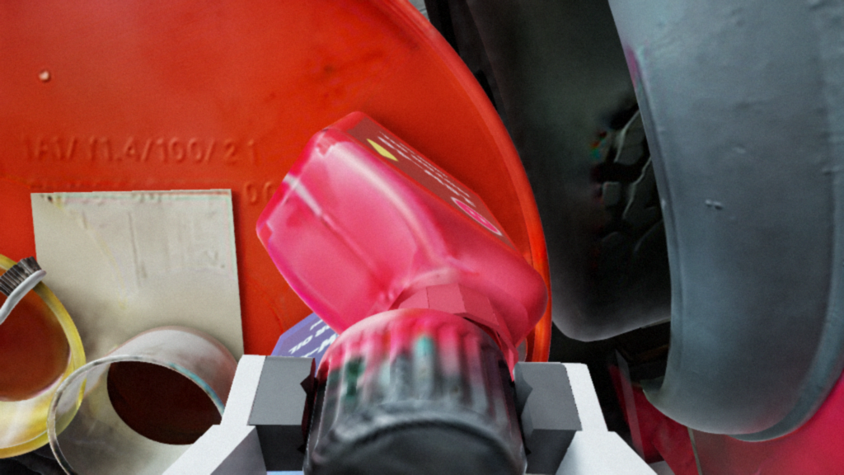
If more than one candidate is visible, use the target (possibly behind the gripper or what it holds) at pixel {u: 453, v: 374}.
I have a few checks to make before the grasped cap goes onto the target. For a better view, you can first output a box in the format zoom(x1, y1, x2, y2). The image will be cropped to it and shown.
zoom(240, 35, 680, 475)
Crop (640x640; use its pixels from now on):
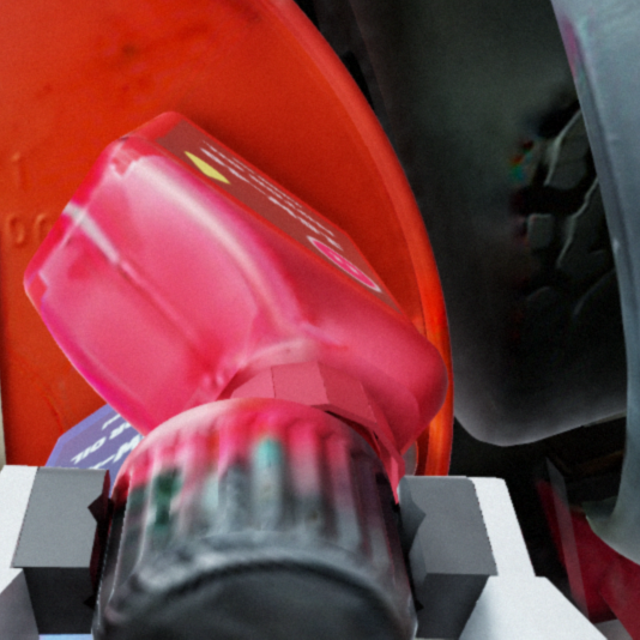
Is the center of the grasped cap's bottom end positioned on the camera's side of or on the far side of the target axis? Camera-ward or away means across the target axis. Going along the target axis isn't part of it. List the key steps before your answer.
Leading end at (252, 517), target at (310, 494)
Gap along the axis ≈ 27.1 mm
Pushed straight on, it lands at (248, 438)
Its miss has a component of 62.2 px towards the camera
Scale that way ≈ 4.65 px/mm
Offset = 62.2 / 4.65 = 13.4 mm
Answer: Camera's side
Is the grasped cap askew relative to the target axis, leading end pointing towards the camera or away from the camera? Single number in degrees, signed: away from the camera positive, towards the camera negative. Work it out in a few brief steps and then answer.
If it were straight, the grasped cap would be seen about 32° from end-on
It's seen about 41° from end-on
Its rear end leans 41 - 32 = 9° away from the camera, so its leading end points towards the camera
Answer: -9
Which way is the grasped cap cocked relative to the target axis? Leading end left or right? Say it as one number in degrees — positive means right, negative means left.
2
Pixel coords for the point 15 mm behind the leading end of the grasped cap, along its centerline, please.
(254, 590)
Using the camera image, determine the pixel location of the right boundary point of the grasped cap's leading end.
(393, 502)
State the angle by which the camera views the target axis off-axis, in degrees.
31
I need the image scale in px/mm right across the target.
5.1
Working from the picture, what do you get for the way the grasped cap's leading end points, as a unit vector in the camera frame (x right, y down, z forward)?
[-0.03, -0.42, 0.90]
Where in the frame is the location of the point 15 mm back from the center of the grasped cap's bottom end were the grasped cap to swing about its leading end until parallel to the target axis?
(255, 577)
